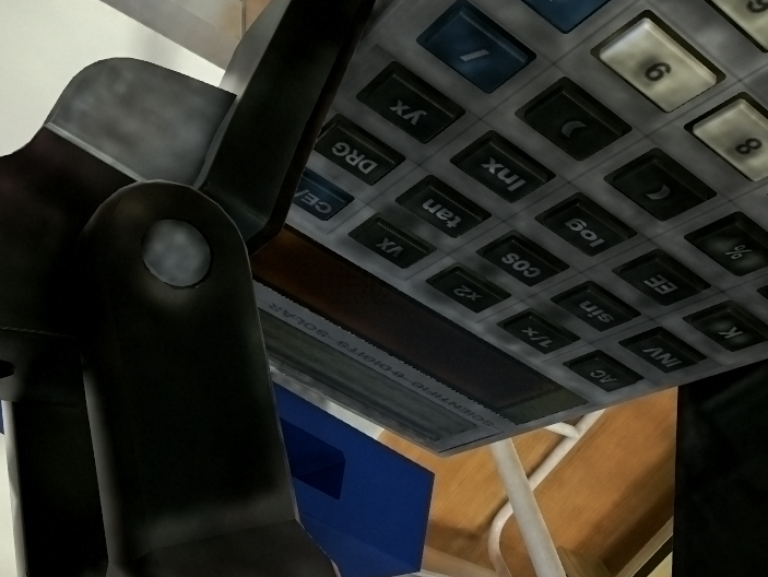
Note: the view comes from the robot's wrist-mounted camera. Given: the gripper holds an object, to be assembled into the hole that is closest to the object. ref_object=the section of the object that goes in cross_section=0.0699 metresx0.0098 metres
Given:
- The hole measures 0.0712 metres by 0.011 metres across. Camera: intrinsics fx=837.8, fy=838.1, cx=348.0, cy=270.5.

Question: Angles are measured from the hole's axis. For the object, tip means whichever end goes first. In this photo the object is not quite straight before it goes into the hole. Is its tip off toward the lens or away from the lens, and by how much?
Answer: Away from the lens, 6°

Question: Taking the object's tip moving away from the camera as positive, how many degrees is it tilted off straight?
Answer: 6°

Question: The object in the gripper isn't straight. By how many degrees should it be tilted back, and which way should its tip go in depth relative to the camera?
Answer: 6°, tip toward the camera
